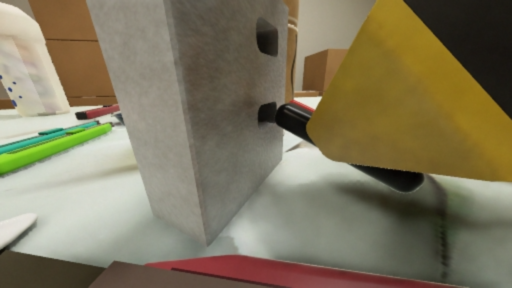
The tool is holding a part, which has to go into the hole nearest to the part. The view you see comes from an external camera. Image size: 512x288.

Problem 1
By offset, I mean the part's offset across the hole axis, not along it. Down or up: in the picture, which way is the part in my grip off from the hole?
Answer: up
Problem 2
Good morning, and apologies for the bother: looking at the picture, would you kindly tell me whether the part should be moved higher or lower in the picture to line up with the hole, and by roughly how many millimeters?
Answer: Lower, by 2.9 mm
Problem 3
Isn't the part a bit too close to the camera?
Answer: No
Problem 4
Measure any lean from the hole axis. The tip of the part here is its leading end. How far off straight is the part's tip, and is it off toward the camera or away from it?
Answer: 4.1°, toward the camera
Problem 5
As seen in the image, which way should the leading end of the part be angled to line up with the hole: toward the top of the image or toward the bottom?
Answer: bottom
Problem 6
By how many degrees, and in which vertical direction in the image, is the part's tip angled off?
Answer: 22.6° up
